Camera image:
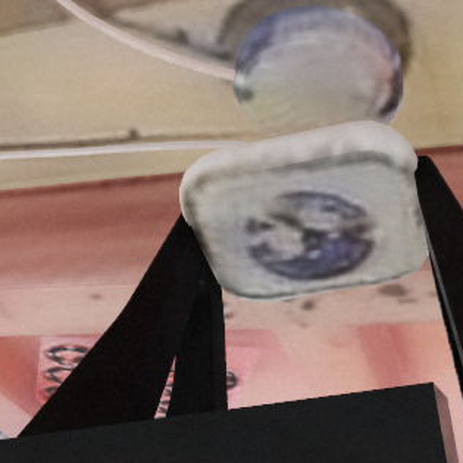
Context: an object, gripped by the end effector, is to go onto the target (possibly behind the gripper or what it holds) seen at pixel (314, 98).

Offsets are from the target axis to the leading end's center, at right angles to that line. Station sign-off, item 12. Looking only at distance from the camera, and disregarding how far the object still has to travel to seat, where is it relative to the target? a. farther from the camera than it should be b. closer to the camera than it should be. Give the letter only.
a
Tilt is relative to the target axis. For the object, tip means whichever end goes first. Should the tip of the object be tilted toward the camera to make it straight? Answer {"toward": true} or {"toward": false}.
{"toward": true}
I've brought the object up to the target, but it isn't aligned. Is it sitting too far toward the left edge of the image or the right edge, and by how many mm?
The right edge, 0.7 mm
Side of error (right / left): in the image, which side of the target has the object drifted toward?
Right
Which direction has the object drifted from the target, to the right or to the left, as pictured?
It has drifted to the right.
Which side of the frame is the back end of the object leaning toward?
Right
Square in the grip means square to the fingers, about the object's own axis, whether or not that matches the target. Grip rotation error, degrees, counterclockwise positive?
+1.6°
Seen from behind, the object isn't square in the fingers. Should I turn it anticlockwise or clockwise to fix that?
clockwise
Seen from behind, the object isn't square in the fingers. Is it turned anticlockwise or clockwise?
anticlockwise
